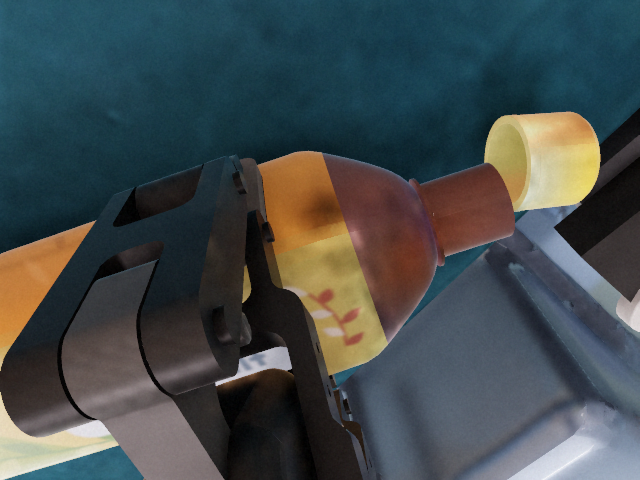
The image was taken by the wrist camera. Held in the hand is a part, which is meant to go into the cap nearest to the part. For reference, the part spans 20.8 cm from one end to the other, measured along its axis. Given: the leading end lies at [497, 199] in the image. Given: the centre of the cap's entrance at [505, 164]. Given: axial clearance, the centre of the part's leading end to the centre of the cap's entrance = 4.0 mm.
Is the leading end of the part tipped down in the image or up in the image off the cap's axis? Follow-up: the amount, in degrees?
up, 13 degrees
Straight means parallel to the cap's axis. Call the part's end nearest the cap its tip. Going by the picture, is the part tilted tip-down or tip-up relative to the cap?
tip-up
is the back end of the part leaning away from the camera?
yes
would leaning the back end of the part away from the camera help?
no
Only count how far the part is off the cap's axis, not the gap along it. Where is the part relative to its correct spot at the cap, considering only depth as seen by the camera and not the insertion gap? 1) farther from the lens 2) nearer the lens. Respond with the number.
2
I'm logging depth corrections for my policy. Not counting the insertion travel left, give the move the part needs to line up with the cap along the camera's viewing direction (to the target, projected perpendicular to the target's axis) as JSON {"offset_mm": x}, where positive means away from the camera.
{"offset_mm": 1.2}
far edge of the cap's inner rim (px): [487, 167]
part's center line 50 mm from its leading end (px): [350, 248]
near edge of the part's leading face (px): [511, 200]
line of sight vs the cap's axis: 63 degrees
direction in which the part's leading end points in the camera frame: [0.95, -0.32, -0.05]
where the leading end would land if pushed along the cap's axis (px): [509, 198]
